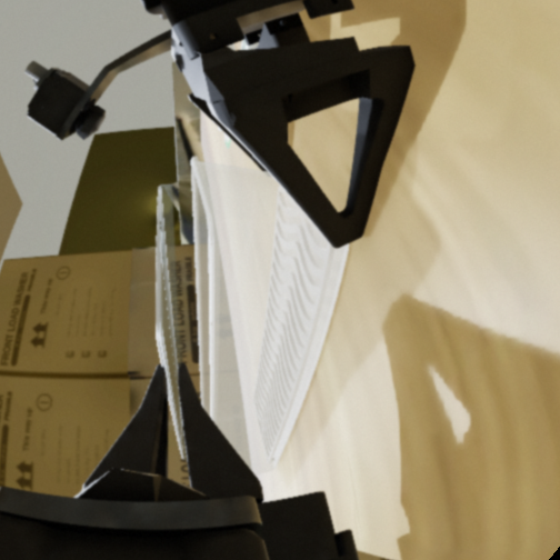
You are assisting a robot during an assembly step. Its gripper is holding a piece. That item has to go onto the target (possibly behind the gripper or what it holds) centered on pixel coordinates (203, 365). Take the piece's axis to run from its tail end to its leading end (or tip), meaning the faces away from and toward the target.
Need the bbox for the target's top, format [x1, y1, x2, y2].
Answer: [191, 153, 210, 491]

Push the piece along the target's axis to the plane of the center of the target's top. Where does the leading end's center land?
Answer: (202, 365)

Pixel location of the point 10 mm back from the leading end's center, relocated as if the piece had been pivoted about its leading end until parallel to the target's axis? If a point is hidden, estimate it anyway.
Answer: (171, 367)

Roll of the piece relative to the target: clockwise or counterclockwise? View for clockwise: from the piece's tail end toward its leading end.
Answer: clockwise

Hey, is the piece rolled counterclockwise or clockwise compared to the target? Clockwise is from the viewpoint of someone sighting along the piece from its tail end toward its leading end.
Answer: clockwise

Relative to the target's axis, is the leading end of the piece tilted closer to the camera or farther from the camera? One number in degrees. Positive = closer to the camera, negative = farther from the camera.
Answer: -1

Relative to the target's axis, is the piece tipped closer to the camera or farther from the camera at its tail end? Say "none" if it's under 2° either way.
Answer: none

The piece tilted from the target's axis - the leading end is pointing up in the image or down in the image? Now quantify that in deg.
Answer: 0°

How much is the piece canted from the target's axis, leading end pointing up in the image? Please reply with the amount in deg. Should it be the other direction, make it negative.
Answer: 0

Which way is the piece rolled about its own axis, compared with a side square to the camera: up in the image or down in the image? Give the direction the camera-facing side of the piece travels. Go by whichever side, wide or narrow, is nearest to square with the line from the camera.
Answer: up
